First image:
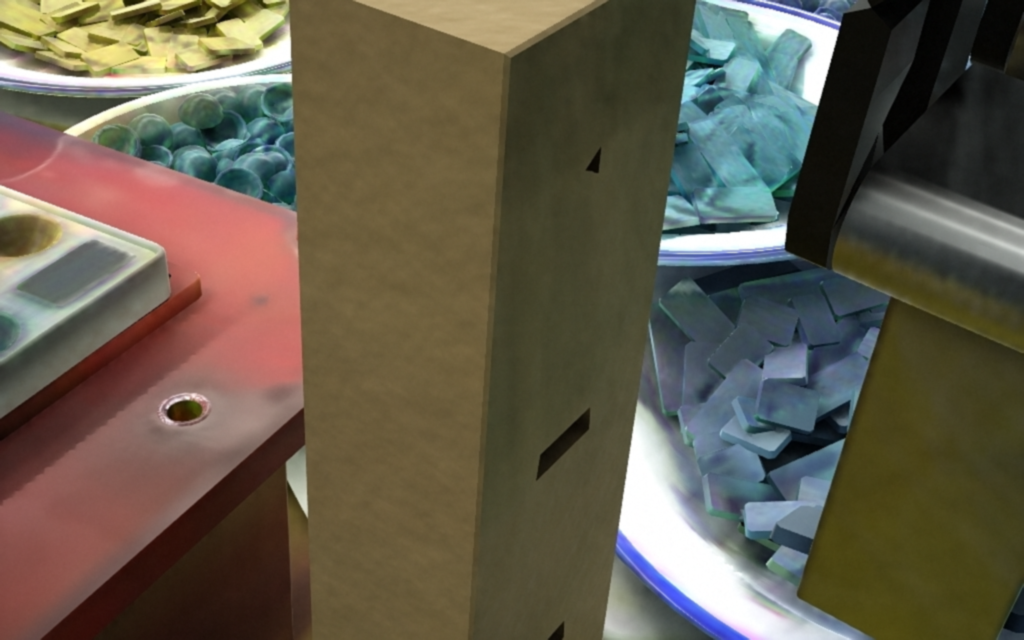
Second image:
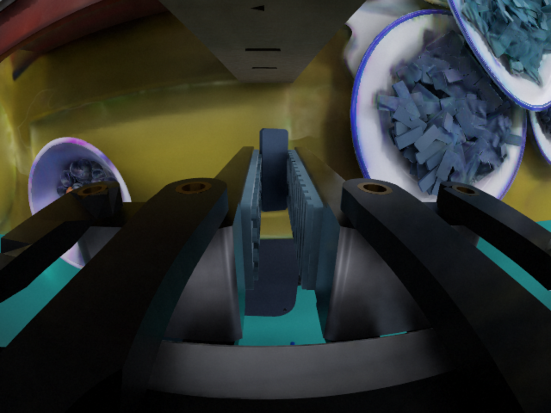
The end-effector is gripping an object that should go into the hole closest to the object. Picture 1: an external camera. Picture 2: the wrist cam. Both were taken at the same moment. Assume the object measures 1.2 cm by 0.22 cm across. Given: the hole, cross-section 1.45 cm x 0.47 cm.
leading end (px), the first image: (784, 520)
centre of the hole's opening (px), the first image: (564, 442)
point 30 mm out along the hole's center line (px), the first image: (750, 532)
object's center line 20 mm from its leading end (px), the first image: (926, 572)
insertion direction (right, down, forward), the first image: [-0.83, -0.37, 0.42]
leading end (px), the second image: (274, 128)
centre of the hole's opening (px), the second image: (262, 49)
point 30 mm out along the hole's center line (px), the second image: (262, 121)
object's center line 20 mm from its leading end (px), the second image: (274, 177)
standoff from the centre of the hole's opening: 32.7 mm
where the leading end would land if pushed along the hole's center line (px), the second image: (275, 49)
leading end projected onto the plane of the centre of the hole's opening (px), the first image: (582, 424)

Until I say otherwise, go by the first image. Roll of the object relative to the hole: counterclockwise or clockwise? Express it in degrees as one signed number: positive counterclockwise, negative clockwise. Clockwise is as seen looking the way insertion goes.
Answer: -21

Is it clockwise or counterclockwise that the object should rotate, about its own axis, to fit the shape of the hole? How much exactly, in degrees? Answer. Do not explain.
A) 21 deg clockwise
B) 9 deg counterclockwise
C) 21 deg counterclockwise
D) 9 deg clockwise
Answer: C

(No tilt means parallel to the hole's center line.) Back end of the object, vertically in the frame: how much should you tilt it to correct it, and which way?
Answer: 5°, down

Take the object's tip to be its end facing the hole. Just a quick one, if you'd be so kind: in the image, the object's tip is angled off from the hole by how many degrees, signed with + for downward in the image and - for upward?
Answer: +5°

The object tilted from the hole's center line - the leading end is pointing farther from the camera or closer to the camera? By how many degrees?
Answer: 5 deg farther

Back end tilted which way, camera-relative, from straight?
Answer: Toward the camera.

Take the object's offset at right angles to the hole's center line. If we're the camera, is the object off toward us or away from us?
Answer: away from us

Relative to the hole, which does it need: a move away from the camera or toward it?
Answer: toward

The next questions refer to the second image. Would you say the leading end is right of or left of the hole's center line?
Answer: right

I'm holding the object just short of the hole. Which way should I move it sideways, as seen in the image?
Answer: Left.
